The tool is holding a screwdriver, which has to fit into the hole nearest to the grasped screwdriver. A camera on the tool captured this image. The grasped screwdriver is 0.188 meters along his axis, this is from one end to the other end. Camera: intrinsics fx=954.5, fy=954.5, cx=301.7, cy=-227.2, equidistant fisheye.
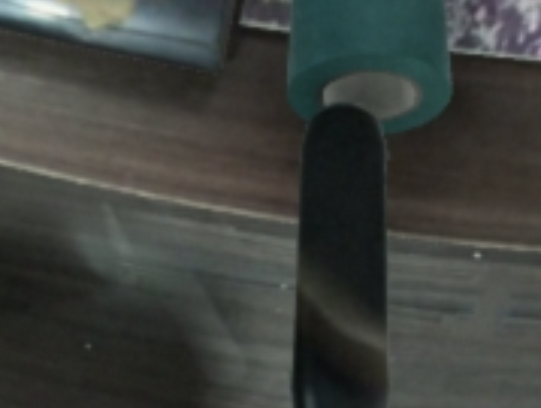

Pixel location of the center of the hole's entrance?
(369, 97)

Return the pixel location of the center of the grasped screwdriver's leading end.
(343, 108)

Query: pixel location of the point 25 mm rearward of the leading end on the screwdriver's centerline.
(342, 210)

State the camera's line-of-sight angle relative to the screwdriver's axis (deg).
59.9

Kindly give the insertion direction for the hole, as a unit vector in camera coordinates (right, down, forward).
[0.03, -0.64, 0.77]

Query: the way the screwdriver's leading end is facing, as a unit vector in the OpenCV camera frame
[0.03, -0.64, 0.77]

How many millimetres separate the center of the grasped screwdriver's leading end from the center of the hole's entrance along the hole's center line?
3 mm

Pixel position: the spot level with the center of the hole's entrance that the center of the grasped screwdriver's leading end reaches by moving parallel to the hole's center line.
(343, 96)

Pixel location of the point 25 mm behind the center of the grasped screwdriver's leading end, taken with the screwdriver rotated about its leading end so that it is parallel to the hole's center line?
(342, 210)

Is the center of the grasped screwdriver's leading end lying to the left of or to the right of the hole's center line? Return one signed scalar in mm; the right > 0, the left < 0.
-6

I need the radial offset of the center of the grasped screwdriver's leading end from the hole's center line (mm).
6

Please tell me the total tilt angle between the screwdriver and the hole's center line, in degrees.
0.3
